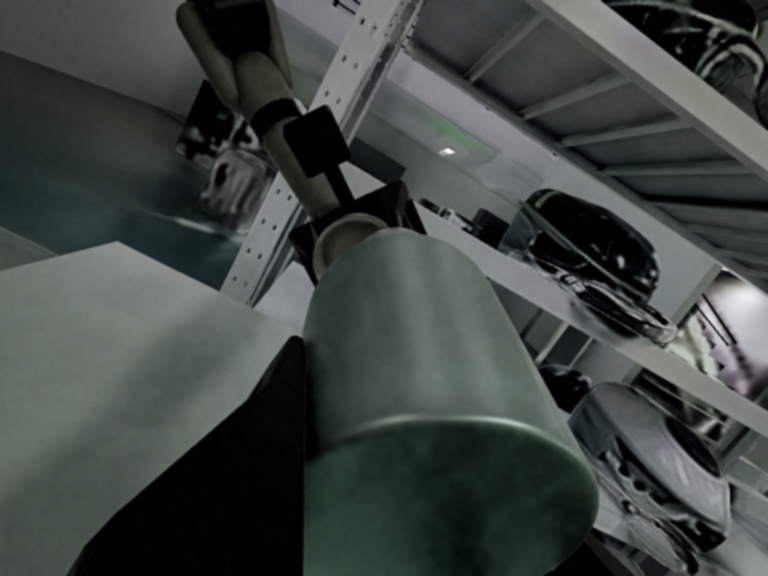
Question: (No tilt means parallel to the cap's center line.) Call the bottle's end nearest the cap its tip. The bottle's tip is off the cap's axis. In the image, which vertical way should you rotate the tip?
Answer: Down
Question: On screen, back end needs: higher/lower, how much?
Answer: Higher, 15°
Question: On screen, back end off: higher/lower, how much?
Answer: Lower, 15°
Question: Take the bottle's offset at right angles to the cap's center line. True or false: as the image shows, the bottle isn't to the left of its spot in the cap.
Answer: True
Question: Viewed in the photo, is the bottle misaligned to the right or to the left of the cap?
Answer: Right
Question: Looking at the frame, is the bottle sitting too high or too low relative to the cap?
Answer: Too high
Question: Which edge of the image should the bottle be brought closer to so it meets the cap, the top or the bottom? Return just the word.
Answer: bottom
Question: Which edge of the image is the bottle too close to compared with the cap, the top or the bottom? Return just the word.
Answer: top
